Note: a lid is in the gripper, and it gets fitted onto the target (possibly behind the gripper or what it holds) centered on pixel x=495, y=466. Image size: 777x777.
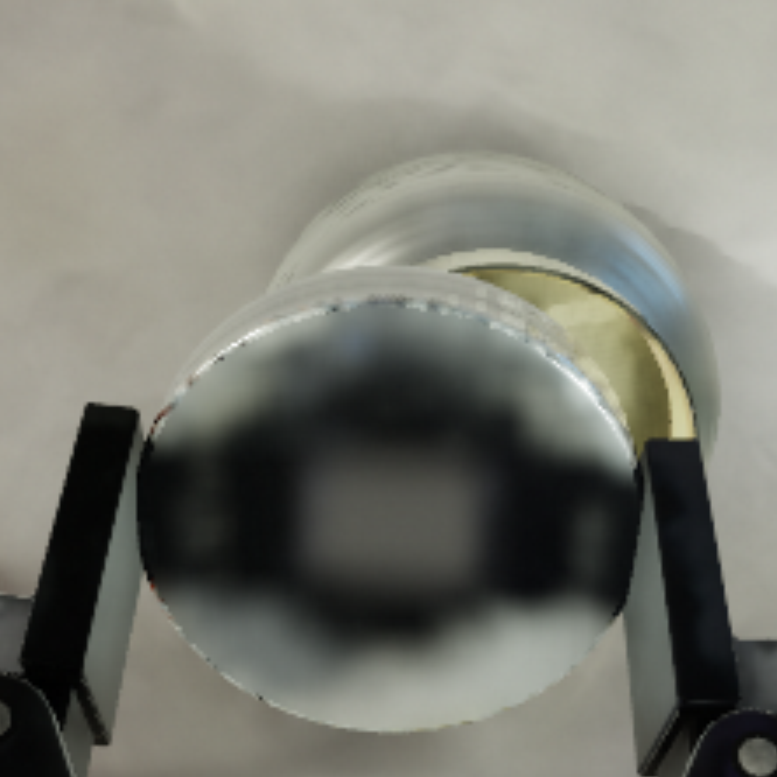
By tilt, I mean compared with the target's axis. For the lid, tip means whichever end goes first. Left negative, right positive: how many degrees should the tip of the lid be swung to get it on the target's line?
-2°

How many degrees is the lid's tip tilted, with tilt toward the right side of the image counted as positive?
2°

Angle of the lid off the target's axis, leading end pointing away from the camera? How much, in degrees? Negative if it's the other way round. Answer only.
-7

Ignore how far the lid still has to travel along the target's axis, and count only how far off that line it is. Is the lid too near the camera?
Yes

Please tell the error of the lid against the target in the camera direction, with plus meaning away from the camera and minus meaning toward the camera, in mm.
-2 mm
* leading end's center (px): (391, 491)
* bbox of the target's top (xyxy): [286, 264, 696, 646]
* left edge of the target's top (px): (286, 487)
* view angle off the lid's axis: 28°
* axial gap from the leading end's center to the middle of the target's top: 11 mm
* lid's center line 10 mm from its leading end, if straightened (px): (391, 520)
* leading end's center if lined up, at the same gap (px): (502, 495)
